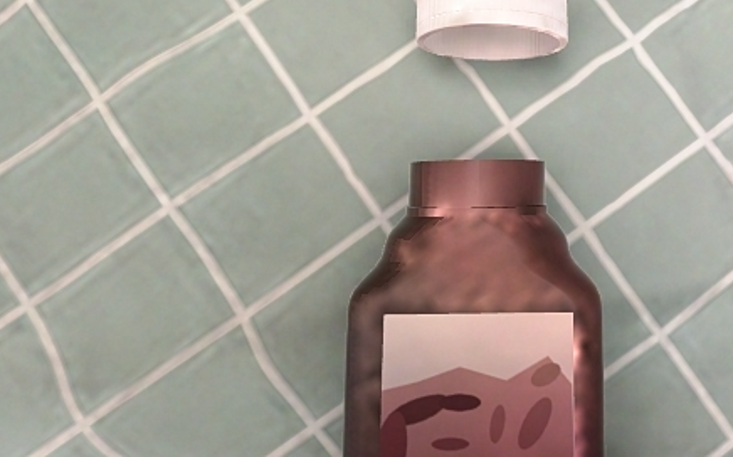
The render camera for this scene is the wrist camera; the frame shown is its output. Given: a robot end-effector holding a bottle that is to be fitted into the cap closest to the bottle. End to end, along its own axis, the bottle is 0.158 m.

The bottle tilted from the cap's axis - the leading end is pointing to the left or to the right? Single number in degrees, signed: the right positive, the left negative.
-1
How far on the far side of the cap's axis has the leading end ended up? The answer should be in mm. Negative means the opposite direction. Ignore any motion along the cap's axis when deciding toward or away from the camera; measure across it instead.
2.3
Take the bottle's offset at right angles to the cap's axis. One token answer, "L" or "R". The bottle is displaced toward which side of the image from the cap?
L
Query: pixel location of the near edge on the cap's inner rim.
[493, 26]
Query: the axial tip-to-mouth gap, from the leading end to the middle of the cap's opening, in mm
31.8
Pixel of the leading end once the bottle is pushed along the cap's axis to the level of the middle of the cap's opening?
[478, 46]
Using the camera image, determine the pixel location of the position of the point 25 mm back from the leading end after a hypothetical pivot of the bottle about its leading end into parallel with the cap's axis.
[476, 256]
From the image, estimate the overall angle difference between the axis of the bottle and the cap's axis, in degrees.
1
